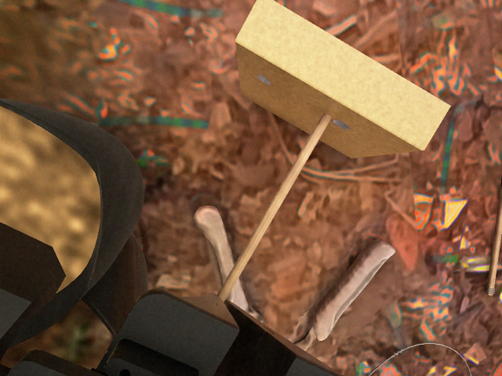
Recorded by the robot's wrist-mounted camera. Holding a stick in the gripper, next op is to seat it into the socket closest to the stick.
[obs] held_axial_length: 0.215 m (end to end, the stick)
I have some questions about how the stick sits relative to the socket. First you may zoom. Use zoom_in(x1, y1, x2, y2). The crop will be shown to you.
zoom_in(290, 70, 390, 170)
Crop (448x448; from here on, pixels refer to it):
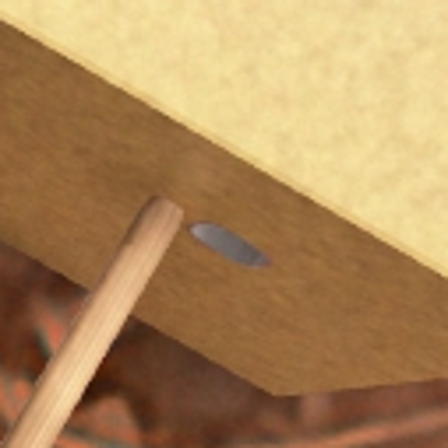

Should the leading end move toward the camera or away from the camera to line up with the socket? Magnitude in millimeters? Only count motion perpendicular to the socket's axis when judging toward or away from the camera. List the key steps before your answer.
Leading end at (166, 205), socket at (228, 245)
Gap along the axis ≈ 0.9 mm
Pushed straight in, it lands at (170, 198)
Its miss has a component of 15.2 px toward the camera
Scale that way ≈ 2.62 px/mm
Offset = 15.2 / 2.62 = 5.8 mm
=> 5.8 mm away

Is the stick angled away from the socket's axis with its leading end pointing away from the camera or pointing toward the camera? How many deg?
4 deg away

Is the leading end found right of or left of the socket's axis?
left

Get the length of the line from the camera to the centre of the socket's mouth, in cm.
16.0 cm

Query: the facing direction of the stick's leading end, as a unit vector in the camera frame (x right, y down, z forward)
[0.50, -0.86, 0.01]

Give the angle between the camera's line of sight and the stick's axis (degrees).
69

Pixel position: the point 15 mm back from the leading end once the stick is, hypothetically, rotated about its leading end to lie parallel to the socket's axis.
(103, 314)
